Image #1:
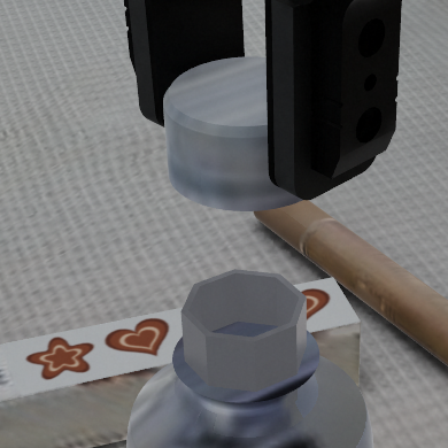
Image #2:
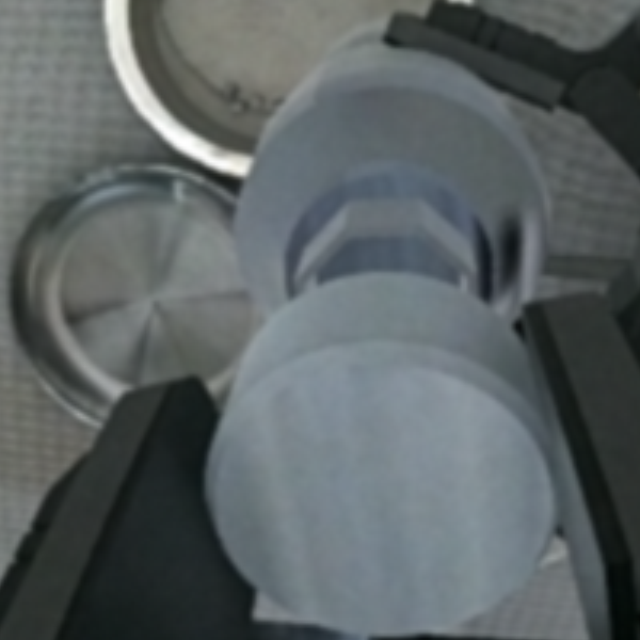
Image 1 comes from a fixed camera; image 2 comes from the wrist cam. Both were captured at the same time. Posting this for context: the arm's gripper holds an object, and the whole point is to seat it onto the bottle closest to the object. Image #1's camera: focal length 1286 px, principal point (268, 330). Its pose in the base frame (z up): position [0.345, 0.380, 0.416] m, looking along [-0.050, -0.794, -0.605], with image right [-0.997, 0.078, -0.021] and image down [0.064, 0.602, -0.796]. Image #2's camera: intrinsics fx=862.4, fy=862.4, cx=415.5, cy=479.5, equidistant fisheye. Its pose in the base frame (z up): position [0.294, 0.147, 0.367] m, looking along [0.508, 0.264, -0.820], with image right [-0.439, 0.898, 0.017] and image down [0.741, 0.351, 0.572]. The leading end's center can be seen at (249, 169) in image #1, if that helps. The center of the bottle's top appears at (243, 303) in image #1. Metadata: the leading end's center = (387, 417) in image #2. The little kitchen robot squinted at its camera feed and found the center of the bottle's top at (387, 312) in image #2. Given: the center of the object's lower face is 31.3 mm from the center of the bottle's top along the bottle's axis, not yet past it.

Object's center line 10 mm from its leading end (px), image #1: (248, 122)
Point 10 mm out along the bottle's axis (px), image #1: (242, 263)
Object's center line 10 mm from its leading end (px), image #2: (384, 472)
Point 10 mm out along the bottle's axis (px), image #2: (386, 344)
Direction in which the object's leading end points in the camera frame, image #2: [0.00, -0.56, 0.83]
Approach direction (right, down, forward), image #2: [-0.02, -0.57, 0.82]
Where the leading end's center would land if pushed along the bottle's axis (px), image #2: (390, 296)
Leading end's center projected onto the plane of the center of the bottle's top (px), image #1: (254, 301)
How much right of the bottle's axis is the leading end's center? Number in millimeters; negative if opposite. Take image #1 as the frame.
+2.2
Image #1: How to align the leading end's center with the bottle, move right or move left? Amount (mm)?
2.2 mm left
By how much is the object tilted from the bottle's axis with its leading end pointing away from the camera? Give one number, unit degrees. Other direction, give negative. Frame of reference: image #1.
-1
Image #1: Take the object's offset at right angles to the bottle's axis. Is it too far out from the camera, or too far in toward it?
Too far out from the camera, 0.7 mm.
